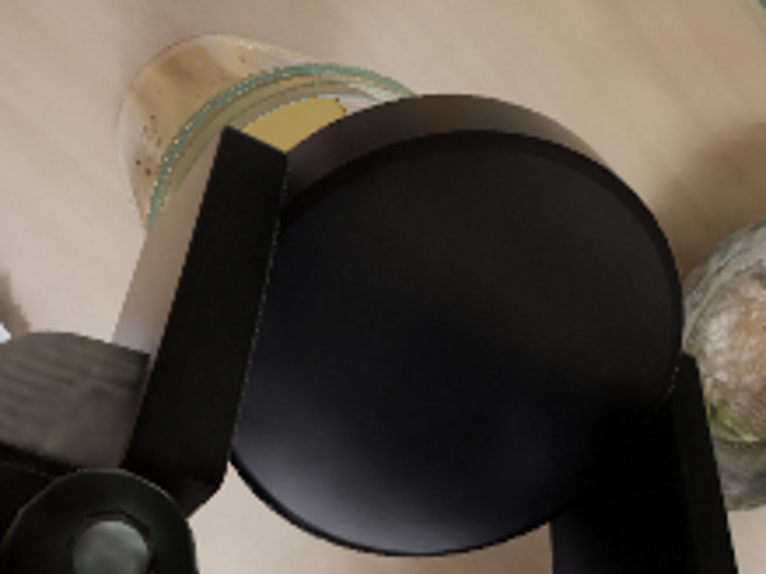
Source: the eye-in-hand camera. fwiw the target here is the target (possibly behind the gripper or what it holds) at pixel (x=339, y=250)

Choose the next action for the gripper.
Tilt the held workpiece's tail end 9° right and 9° toward the top of the picture, pivoting on its leading end. Shift the held workpiece 4.1 mm left and 0.7 mm toward the top of the picture. Then push it straight on.
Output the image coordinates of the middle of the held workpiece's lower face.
x=433, y=311
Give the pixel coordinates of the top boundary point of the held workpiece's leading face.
x=440, y=92
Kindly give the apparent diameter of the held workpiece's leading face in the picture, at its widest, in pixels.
450 px
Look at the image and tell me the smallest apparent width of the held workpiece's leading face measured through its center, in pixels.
388 px
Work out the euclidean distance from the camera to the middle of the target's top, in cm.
13.1 cm
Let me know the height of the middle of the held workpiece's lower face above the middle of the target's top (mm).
25.4 mm
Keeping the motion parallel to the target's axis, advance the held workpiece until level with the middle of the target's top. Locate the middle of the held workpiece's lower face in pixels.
x=368, y=252
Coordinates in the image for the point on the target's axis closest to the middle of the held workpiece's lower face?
x=399, y=310
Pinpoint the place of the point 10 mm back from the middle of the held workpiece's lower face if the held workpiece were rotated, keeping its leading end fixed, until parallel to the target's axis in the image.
x=468, y=342
